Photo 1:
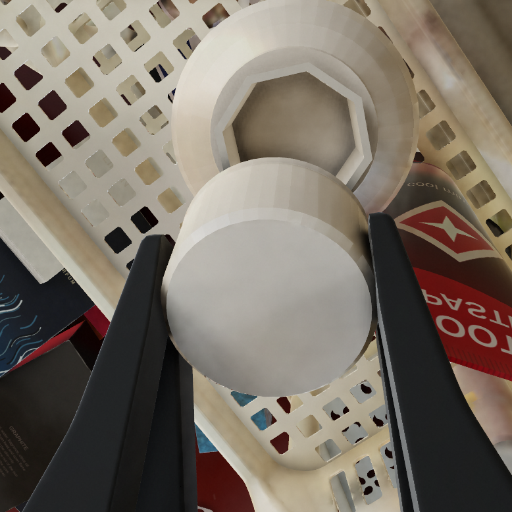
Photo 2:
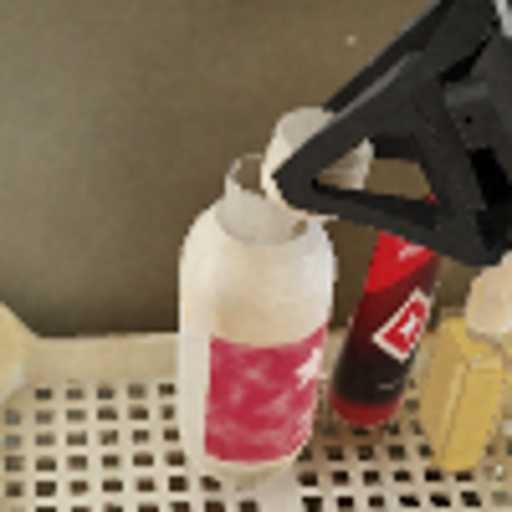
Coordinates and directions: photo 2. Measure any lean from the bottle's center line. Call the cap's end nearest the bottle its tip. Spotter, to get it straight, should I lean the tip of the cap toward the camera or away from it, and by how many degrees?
Toward the camera, 6°
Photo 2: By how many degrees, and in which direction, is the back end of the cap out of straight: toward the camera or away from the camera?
6°, toward the camera
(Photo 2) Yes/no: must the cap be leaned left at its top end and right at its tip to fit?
yes
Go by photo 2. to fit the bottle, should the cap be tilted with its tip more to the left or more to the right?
right
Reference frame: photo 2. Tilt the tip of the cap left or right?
Right
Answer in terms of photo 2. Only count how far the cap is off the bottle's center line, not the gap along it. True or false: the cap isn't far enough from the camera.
True
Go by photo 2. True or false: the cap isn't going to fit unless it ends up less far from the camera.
False
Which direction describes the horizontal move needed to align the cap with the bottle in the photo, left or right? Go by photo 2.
Left
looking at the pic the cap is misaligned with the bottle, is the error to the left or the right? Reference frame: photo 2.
to the right
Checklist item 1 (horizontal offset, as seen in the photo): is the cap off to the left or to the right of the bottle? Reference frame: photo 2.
Right
